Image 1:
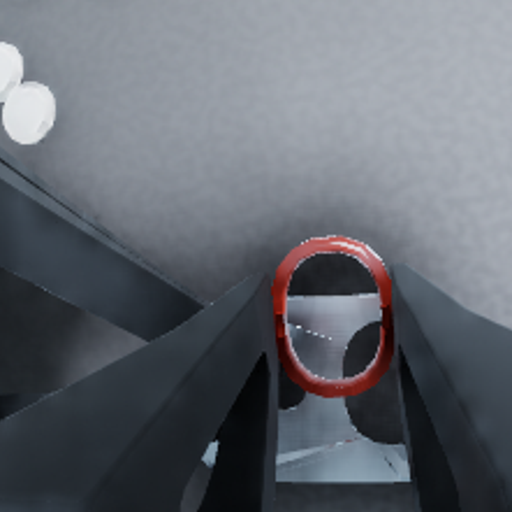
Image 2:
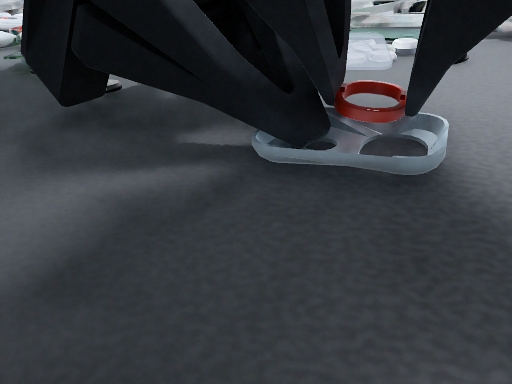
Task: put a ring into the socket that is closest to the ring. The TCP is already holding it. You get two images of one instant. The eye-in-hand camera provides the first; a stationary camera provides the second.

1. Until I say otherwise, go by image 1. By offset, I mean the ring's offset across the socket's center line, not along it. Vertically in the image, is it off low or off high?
High
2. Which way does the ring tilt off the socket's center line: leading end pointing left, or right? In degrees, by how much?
Left, 5°
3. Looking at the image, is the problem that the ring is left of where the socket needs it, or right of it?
It's right of it.
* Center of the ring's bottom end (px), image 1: (334, 315)
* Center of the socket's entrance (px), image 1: (322, 393)
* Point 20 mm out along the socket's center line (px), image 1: (303, 427)
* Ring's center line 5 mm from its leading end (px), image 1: (333, 320)
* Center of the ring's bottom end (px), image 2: (370, 106)
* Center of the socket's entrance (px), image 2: (350, 130)
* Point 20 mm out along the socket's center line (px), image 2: (352, 60)
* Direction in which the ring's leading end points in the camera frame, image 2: [-0.03, 0.87, 0.50]
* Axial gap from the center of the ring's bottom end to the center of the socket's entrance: 3 mm
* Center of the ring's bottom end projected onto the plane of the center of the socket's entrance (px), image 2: (370, 114)
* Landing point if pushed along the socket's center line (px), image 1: (335, 313)
